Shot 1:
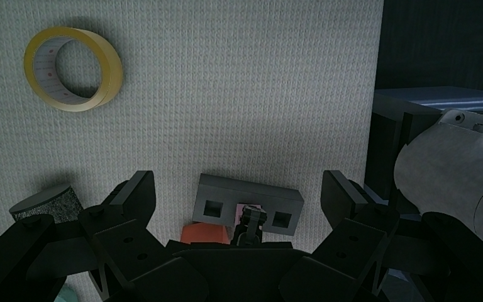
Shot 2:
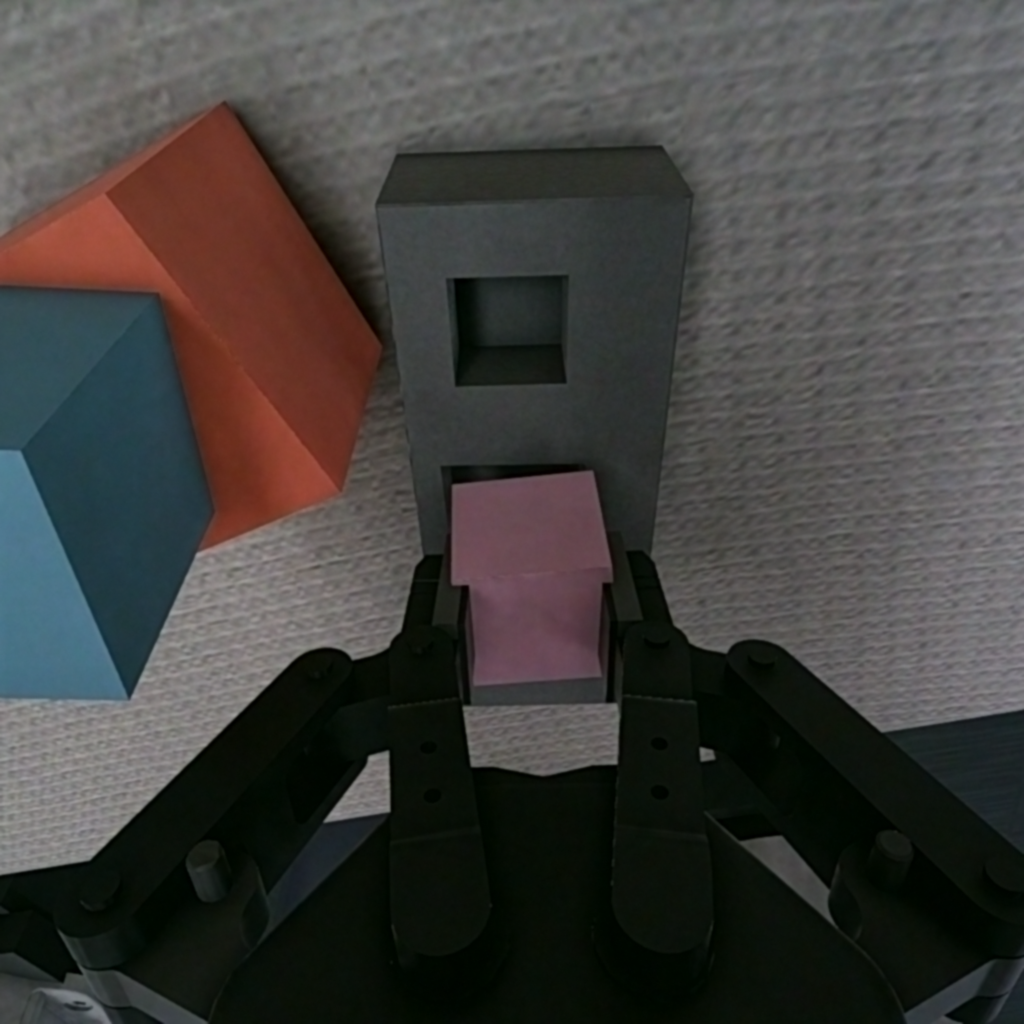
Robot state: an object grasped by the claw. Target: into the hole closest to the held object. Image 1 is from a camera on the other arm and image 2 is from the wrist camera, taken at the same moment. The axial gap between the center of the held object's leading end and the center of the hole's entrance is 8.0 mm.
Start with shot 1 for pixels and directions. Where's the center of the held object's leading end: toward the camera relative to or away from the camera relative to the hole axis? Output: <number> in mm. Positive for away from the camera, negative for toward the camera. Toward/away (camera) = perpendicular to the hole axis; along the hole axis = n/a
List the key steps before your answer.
Shot 1: leading end at [247, 214], hole at [248, 214]
Shot 2: leading end at [531, 531], hole at [515, 520]
Let g be the gap along the axis, d the offset away from shot 1's camera, and s the offset to the right in shot 1
s ≈ -1.1 mm
In shot 1 it looks -0.1 mm out along the axis: 0.52 g + 0.86 d = -0.1
In shot 2 it looks 4.3 mm across the axis (right is positive): -0.93 d + 0.36 s = 4.3
Solving: g = 8.2 mm, d = -5.0 mm
=> -5.0
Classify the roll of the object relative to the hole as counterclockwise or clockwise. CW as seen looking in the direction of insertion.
Counterclockwise
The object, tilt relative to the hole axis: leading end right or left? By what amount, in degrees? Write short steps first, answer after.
Leading end at [247, 214]
10 mm back along its center line: [247, 218]
If it were straight, that would be at [247, 218]
The difference has a component of 0.1 px left
At about 0.67 px/mm, that's 0.1 / 0.67 = 0.1 mm
Its tail end leans asin(0.1 / 10) = 1° that way, so its leading end points right
=> 1° right
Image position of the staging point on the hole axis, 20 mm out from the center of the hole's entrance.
[249, 221]
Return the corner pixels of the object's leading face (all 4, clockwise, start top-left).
[236, 203], [260, 205], [257, 225], [234, 223]
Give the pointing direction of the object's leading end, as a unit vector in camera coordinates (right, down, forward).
[-0.05, -0.32, 0.95]
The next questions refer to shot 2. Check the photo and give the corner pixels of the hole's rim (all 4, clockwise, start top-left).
[440, 465], [586, 461], [582, 569], [452, 573]
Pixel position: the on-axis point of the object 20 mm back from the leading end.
[533, 585]
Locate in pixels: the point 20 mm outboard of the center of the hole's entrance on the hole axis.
[516, 571]
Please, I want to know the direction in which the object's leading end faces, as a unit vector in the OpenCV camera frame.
[0.00, -0.62, 0.79]
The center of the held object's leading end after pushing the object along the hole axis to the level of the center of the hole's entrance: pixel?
[531, 512]
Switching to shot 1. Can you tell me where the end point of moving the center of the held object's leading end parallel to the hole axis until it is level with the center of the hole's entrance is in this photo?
[246, 211]
